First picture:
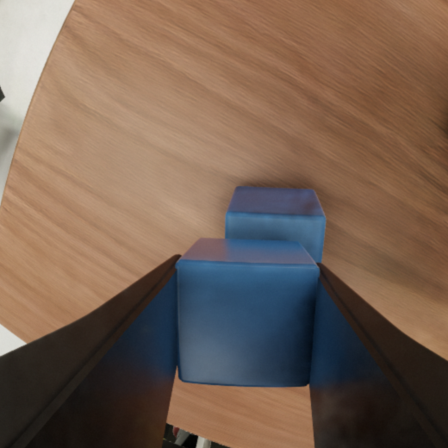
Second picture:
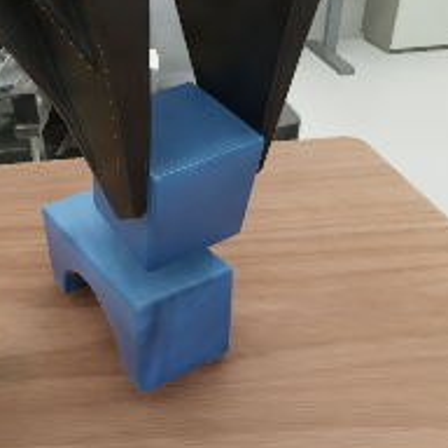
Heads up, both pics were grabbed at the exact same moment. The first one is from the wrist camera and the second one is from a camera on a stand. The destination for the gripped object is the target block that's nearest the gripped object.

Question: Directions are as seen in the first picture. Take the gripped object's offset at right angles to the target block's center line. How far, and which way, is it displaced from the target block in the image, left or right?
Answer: 7.1 mm left
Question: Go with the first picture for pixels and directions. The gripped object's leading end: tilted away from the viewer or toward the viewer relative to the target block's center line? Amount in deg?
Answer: 14° away
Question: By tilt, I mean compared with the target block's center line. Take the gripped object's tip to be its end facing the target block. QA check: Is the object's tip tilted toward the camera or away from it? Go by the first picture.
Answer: The tip is tilted 14° away from the camera.
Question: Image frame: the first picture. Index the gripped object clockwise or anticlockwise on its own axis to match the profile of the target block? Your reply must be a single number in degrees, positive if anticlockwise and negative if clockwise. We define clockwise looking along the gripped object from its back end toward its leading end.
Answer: 0
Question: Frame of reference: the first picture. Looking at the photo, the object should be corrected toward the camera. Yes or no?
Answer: No
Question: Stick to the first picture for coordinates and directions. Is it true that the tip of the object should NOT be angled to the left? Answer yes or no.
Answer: yes
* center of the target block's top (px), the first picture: (270, 305)
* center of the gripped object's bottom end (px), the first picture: (247, 288)
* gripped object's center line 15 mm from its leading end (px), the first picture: (246, 306)
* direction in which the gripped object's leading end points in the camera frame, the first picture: [-0.02, 0.00, 1.00]
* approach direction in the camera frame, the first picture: [0.03, -0.25, 0.97]
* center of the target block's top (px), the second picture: (124, 231)
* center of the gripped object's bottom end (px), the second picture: (164, 219)
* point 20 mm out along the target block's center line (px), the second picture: (119, 166)
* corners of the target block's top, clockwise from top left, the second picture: (39, 204), (117, 179), (236, 266), (135, 309)
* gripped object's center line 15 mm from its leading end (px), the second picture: (169, 174)
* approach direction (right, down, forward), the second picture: [0.10, 0.83, 0.54]
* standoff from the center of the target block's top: 6.4 mm
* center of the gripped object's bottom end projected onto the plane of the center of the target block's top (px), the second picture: (165, 239)
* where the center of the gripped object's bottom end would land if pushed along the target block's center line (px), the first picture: (248, 277)
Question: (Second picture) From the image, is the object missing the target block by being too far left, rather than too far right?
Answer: No
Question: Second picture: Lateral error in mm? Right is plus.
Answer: 11.0 mm
